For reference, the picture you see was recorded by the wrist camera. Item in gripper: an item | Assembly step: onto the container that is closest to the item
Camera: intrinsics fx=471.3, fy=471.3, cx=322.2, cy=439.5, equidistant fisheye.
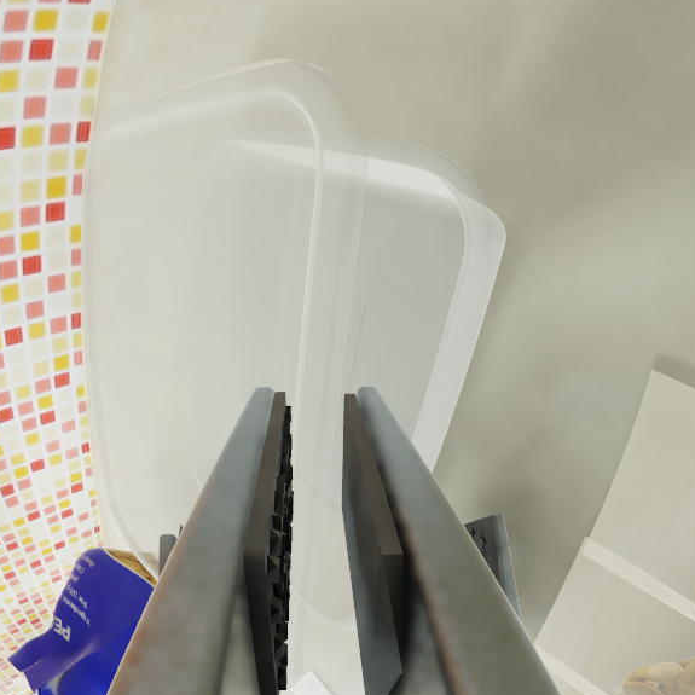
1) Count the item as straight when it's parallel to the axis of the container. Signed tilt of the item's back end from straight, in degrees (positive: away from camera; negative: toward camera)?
-4.1°
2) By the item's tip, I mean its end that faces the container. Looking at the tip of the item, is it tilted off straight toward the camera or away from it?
Away
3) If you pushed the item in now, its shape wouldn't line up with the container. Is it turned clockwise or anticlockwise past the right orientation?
It's turned anticlockwise past it.
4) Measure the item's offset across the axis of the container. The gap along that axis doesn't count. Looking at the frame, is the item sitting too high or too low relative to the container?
Too high
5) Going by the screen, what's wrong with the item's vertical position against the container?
It's high
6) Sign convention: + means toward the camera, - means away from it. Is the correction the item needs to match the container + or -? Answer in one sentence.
The correction is -.
